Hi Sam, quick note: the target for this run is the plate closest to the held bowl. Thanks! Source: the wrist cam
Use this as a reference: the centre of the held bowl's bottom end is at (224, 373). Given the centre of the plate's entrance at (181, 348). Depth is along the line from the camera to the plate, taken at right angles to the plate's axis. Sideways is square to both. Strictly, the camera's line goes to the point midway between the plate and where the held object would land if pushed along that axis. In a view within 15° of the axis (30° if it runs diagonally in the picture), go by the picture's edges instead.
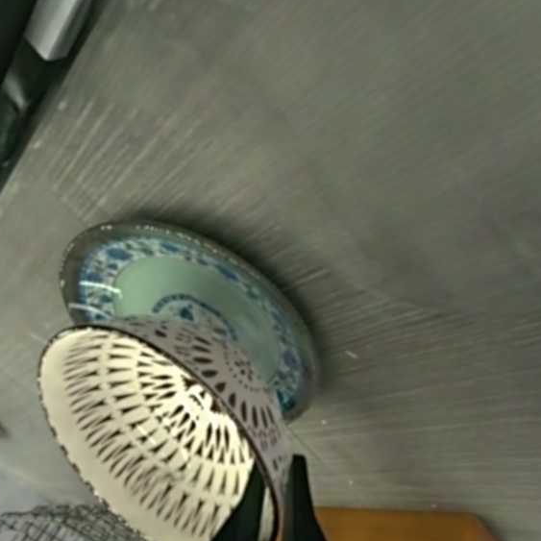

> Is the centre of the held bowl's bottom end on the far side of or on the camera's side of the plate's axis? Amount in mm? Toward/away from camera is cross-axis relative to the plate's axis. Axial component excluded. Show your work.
Leading end at (224, 373), plate at (181, 348)
Gap along the axis ≈ 8.0 mm
Pushed straight in, it lands at (231, 362)
Its miss has a component of 13.7 px towards the camera
Scale that way ≈ 1.03 px/mm
Offset = 13.7 / 1.03 = 13.3 mm
Answer: 13.3 mm to the camera's side

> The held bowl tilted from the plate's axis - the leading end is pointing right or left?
right

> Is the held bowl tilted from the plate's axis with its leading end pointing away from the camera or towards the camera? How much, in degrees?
10° away

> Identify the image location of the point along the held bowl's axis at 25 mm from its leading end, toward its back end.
(196, 403)

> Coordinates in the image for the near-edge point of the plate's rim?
(225, 261)

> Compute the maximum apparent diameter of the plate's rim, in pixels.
275

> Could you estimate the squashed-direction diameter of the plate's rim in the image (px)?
154

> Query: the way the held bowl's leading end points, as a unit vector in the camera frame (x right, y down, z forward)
[0.45, -0.40, 0.80]

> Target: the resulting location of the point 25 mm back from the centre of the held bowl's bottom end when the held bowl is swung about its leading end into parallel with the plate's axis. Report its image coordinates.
(202, 414)

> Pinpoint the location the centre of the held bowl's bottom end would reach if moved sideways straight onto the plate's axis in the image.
(174, 359)

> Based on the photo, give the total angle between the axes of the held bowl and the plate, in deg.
16

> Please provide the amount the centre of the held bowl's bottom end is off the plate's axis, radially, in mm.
29.9
